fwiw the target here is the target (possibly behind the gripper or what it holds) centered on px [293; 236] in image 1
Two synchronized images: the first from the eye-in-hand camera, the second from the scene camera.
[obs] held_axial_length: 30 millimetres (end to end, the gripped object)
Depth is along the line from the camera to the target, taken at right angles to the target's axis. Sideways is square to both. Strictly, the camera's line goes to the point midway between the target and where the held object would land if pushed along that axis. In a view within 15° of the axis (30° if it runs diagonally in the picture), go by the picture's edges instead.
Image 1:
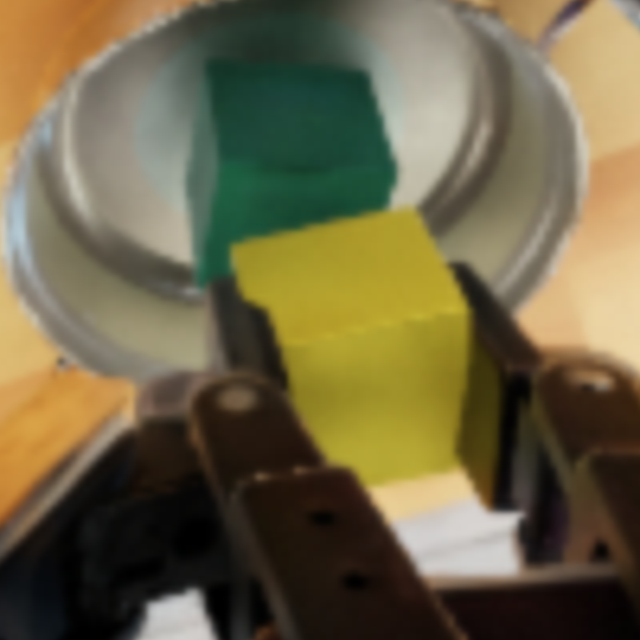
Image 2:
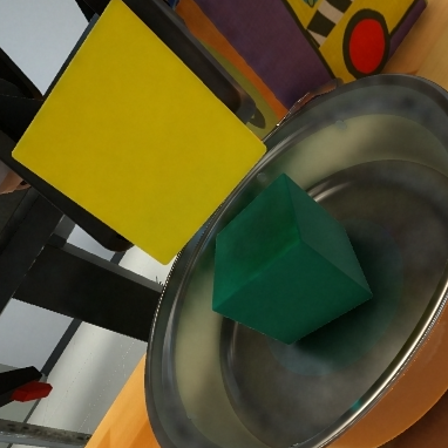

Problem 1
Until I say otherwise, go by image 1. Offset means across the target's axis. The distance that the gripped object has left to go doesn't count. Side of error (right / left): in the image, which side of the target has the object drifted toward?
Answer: Right
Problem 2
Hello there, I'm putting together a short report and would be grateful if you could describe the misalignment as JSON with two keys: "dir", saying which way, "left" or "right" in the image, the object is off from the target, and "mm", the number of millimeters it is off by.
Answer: {"dir": "right", "mm": 4.1}
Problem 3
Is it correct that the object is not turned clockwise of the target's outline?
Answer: Yes
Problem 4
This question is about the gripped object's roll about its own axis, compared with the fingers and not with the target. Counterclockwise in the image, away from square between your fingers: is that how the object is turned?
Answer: Yes
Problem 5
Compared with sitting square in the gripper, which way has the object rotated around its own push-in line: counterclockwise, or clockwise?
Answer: It has rotated counterclockwise, by 10.5 degrees.
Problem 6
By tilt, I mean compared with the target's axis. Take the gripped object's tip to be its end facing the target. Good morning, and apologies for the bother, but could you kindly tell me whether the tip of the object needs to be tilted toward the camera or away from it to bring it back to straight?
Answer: Toward
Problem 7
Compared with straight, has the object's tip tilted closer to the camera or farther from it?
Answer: Farther from the camera.
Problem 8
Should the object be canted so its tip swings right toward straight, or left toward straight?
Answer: Right
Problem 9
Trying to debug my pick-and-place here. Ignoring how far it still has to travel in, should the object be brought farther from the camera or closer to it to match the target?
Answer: Closer
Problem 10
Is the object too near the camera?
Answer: No
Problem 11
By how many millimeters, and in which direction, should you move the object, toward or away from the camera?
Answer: 2.5 mm toward the camera
